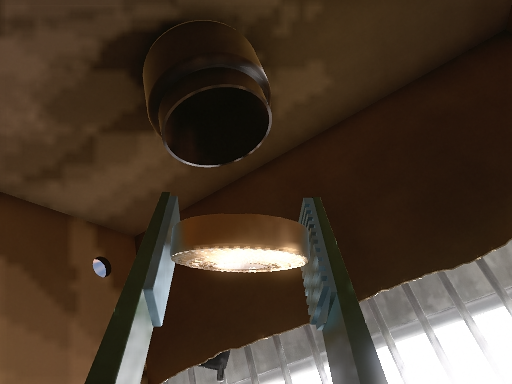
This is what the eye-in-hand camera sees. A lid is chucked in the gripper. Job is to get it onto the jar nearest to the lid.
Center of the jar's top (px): [218, 131]
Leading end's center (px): [241, 232]
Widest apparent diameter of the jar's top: 113 px
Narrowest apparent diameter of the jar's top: 80 px
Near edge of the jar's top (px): [206, 86]
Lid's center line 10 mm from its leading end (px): [240, 257]
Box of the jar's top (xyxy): [161, 84, 272, 166]
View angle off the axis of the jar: 46°
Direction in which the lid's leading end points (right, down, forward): [0.01, -0.93, 0.36]
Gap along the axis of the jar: 37.7 mm
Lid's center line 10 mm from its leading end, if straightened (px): [247, 254]
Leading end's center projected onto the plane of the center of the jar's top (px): [221, 162]
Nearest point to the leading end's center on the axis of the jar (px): [241, 206]
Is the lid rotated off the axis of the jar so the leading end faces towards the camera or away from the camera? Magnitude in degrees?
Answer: Towards, 11°
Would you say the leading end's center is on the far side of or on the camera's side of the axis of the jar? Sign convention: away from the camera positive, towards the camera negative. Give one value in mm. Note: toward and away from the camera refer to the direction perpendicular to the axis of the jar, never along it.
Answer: 20.8
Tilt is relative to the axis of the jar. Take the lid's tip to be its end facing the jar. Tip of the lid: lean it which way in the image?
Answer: Left
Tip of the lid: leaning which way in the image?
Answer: Right
